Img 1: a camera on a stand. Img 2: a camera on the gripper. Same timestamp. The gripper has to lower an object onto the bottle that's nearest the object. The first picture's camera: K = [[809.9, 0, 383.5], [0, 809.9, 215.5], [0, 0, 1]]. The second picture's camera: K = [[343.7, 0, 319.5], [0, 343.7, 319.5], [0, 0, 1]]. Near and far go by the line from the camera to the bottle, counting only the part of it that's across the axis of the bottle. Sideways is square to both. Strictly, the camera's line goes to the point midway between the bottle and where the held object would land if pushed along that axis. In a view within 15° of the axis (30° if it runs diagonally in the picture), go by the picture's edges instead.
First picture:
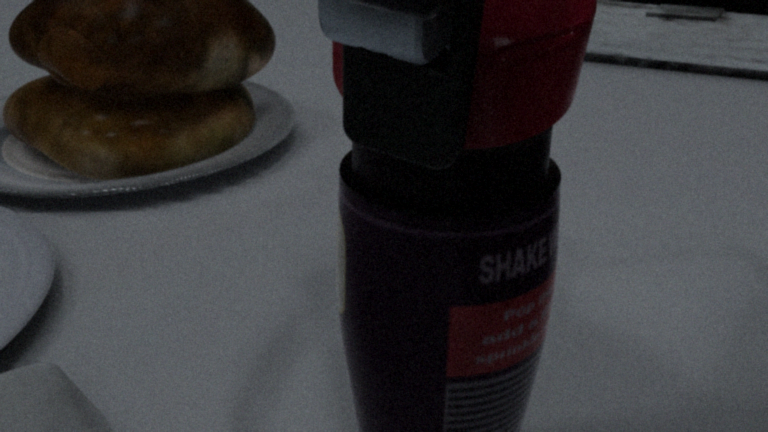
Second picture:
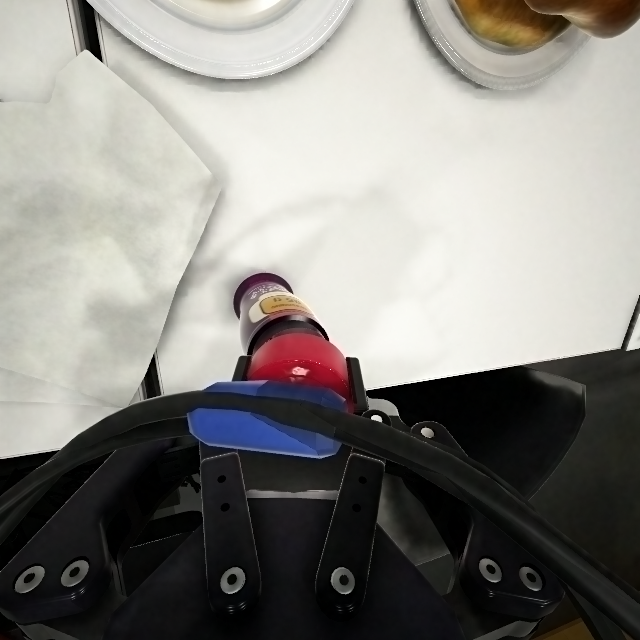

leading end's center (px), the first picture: [453, 71]
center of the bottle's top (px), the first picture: [451, 117]
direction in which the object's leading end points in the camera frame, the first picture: [-0.03, 0.70, 0.71]
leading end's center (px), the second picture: [299, 374]
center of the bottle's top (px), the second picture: [294, 364]
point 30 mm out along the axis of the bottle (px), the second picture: [310, 395]
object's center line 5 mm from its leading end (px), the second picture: [299, 380]
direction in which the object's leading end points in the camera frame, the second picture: [-0.01, -0.51, 0.86]
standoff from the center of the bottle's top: 10.0 mm
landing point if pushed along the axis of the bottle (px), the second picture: [294, 364]
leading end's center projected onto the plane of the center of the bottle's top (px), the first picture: [451, 117]

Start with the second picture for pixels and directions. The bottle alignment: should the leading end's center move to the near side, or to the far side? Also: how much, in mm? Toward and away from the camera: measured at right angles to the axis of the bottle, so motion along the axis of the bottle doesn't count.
near side, 0.1 mm

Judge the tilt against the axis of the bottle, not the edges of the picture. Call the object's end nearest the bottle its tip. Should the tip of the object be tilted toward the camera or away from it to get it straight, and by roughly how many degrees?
Away from the camera, 2°

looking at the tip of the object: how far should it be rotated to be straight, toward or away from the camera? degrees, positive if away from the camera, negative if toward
+2°

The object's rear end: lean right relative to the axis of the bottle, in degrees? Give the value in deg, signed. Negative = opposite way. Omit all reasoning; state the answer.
-19

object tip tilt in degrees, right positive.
19
